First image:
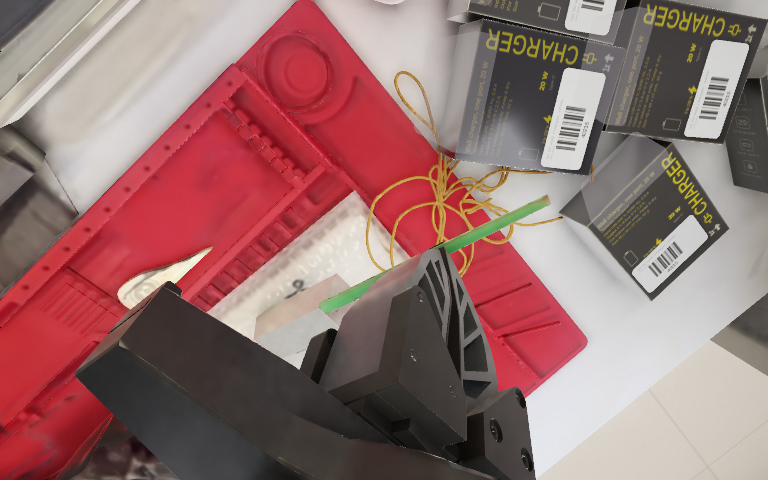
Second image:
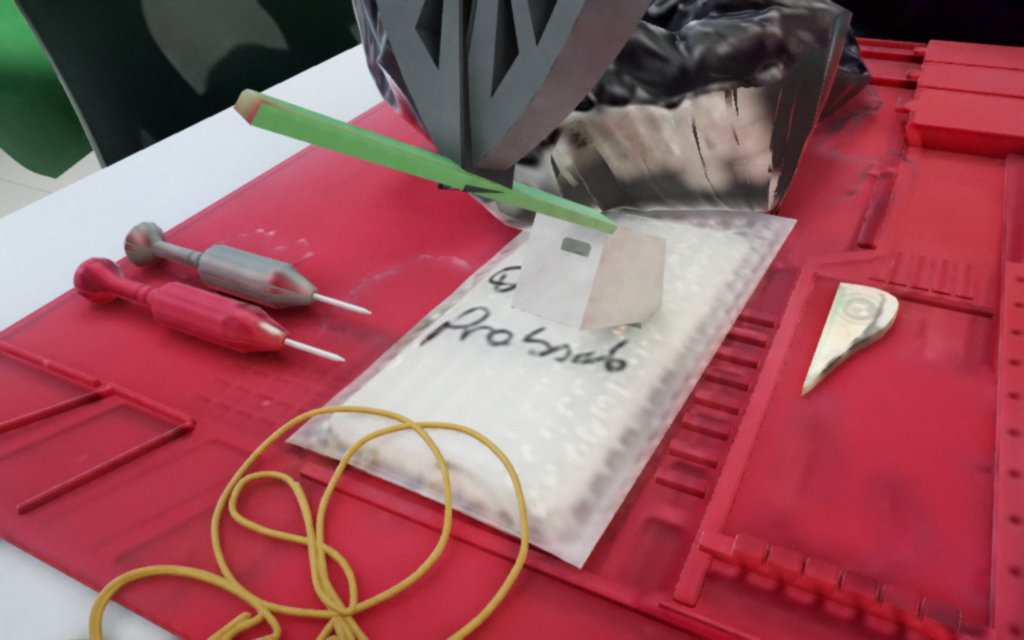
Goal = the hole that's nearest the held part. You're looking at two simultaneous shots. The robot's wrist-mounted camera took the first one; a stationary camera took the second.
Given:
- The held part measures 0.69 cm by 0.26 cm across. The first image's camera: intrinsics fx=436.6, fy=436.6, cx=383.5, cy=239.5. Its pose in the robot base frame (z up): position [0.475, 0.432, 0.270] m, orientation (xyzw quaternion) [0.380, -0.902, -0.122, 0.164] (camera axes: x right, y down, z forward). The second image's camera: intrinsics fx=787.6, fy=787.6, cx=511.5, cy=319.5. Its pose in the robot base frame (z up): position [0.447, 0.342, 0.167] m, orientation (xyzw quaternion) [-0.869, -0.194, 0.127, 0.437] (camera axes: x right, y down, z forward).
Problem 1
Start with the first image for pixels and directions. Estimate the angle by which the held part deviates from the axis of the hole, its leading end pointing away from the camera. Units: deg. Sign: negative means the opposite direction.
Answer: +1
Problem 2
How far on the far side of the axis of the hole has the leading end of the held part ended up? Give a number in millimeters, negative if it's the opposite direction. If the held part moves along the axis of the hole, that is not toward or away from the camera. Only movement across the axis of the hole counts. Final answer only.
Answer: -9.7
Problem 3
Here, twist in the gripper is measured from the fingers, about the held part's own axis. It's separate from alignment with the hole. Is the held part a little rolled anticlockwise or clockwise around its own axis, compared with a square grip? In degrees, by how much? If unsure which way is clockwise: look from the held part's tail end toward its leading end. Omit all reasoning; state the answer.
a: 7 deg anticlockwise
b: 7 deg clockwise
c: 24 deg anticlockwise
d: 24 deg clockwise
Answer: d
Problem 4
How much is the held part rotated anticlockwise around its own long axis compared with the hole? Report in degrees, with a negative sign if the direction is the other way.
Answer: -21
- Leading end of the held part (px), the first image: [321, 308]
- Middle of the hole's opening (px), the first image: [333, 306]
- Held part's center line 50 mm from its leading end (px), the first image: [392, 274]
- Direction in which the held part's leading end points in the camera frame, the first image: [-0.71, 0.39, 0.58]
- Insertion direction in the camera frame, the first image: [-0.72, 0.40, 0.57]
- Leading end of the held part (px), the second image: [605, 222]
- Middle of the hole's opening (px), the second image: [576, 246]
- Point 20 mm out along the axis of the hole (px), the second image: [546, 242]
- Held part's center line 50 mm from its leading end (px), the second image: [529, 198]
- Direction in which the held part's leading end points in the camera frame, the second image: [0.39, -0.02, 0.92]
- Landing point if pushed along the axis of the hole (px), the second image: [607, 223]
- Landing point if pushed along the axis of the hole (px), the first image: [319, 309]
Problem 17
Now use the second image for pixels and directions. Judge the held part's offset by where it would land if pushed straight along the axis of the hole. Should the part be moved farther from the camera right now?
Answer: Yes
